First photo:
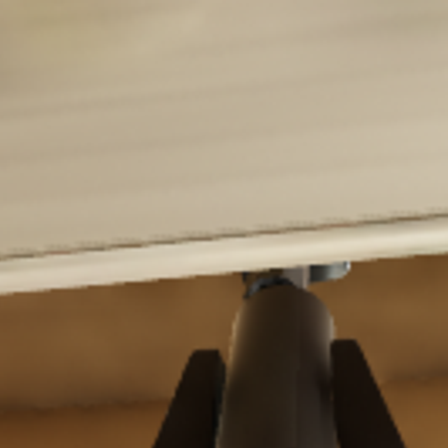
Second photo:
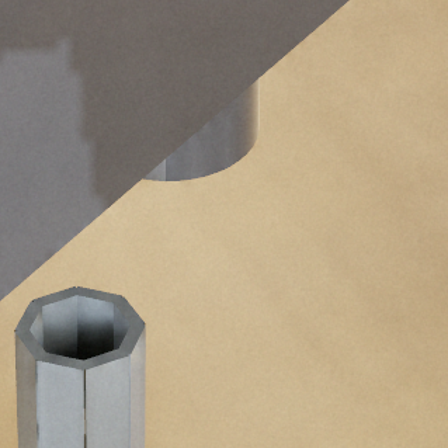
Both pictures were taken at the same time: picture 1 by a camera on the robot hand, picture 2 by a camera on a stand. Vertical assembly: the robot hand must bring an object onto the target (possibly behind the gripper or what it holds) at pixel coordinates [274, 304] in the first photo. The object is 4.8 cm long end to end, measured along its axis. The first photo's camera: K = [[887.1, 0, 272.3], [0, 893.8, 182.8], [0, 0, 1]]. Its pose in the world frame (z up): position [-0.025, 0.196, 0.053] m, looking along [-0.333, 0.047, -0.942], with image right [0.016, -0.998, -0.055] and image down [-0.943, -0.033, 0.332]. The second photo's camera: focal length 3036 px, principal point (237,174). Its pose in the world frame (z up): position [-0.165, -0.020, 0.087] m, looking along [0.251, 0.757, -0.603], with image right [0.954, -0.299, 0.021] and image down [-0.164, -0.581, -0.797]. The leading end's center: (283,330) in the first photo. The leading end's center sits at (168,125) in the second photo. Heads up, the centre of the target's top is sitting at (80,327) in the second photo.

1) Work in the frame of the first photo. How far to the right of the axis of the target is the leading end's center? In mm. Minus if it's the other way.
+2.1
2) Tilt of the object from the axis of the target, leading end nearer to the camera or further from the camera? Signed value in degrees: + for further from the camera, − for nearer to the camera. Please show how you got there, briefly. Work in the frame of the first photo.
Leading end at (283,330)
20 mm back along its center line: (279,398)
If it were straight, that would be at (278,396)
The difference has a component of 1.8 px further from the camera
At about 5.84 px/mm, that's 1.8 / 5.84 = 0.3 mm
Its rear end leans asin(0.3 / 20) = 1° that way, so its leading end points nearer to the camera
Final answer: -1
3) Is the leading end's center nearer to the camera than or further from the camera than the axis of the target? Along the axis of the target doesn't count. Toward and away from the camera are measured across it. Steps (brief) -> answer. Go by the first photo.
The first photo: leading end at (283,330), target at (274,304)
The second photo: leading end at (168,125), target at (80,327)
Let g be the gap along the axis, d the offset away from the first photo's camera, and s the offset to the right in the first photo
s ≈ 2.1 mm
In the first photo it looks 4.1 mm out along the axis: 0.46 g + 0.89 d - 0.01 s = 4.1
In the second photo it looks 18.9 mm out along the axis: 0.77 g - 0.12 d - 0.63 s = 18.9
Solving: g = 25.0 mm, d = -8.3 mm
Final answer: nearer
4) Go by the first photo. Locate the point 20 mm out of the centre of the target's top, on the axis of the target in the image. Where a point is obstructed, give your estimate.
(268,356)
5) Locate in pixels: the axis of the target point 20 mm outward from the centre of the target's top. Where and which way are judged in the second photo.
(77,165)
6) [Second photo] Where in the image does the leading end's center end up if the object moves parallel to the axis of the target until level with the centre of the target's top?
(166,329)
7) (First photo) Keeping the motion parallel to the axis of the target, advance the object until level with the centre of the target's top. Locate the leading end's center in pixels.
(289,267)
